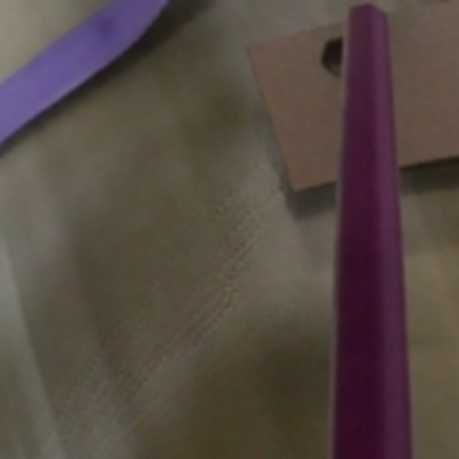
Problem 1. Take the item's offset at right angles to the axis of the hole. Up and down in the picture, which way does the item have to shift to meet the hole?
Down

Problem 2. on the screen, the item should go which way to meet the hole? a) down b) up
a

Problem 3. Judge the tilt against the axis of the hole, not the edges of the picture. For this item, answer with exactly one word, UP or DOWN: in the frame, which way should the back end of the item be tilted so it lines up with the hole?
UP

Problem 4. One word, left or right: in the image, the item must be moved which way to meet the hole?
left
